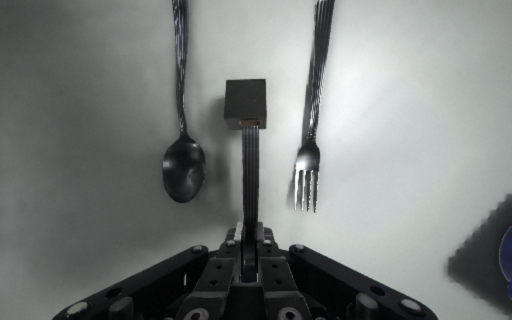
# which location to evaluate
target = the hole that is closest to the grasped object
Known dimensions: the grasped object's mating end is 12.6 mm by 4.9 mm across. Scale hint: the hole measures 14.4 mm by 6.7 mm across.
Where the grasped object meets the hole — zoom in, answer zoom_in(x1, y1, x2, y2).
zoom_in(210, 100, 310, 200)
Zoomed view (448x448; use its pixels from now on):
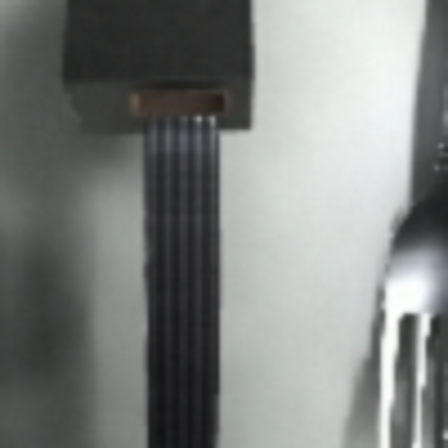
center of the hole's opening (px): x=180, y=104
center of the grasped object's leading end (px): x=181, y=114
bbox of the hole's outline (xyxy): [132, 91, 225, 115]
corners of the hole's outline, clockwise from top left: x=132, y=94, x=224, y=91, x=225, y=113, x=138, y=115
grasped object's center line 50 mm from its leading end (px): x=181, y=400
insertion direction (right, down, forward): [0.00, -0.95, 0.32]
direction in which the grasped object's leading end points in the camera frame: [0.01, -0.96, -0.27]
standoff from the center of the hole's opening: 2.0 mm
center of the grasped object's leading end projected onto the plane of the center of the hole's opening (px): x=181, y=103

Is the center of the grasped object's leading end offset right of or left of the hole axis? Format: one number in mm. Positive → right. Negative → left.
0.2

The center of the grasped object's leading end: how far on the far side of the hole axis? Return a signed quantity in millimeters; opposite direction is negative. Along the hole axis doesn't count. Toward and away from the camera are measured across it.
-0.1

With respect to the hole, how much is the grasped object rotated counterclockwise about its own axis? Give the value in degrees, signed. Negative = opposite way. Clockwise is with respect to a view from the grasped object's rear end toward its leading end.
-8

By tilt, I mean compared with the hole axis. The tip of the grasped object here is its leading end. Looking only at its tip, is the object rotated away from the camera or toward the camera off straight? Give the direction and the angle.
Toward the camera, 35°

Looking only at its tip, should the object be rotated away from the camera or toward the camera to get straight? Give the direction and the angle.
Away from the camera, 35°

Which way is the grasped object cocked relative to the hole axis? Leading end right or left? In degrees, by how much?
left, 1 degree

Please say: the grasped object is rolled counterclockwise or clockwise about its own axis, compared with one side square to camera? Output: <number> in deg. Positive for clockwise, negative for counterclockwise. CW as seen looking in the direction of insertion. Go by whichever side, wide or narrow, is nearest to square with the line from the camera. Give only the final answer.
4
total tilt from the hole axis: 35 degrees
